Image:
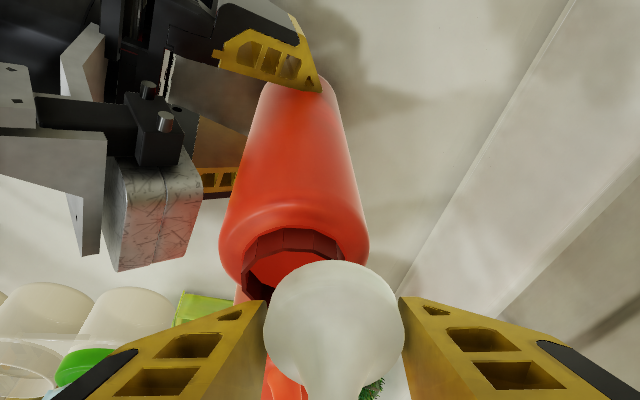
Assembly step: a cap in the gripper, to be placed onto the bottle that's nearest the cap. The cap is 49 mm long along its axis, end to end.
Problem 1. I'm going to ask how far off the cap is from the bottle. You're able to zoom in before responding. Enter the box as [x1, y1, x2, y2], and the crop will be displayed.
[200, 120, 480, 400]
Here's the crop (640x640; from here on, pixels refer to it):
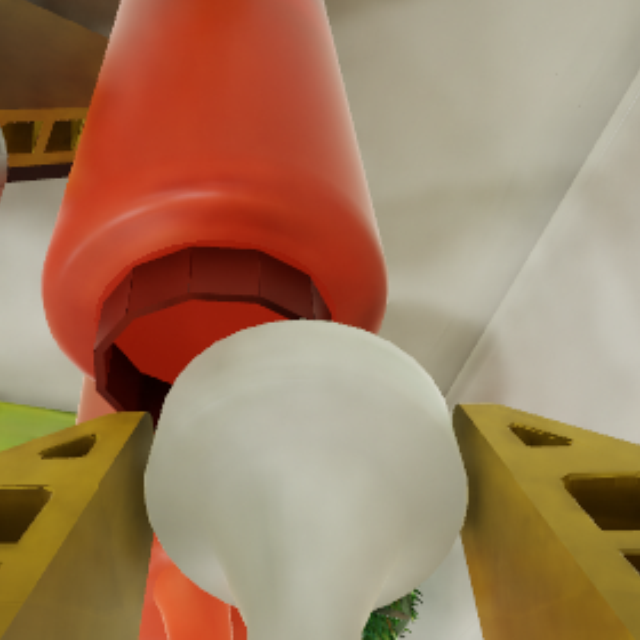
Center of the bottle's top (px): (215, 377)
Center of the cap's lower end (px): (304, 439)
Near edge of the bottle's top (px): (207, 293)
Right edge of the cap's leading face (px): (451, 441)
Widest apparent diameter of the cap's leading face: 291 px
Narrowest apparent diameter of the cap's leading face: 232 px
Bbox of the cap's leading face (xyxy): [160, 314, 451, 548]
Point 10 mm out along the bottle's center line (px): (214, 441)
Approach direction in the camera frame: [-0.05, -0.62, 0.78]
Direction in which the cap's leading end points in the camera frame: [0.04, -0.36, 0.93]
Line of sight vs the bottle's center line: 54°
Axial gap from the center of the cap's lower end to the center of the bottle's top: 7.1 mm
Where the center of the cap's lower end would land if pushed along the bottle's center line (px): (300, 395)

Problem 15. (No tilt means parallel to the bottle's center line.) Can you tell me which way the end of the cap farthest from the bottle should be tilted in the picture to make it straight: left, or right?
Right

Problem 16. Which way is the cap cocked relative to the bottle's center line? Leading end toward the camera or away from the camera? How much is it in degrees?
Away, 18°

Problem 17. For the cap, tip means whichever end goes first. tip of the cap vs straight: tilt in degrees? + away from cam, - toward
+18°

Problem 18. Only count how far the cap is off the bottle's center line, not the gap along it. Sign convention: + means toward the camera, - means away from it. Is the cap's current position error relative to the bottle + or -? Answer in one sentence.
The error is -.

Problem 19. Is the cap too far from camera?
Yes

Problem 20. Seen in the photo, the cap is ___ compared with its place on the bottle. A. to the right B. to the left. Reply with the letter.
A
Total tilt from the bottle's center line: 18°
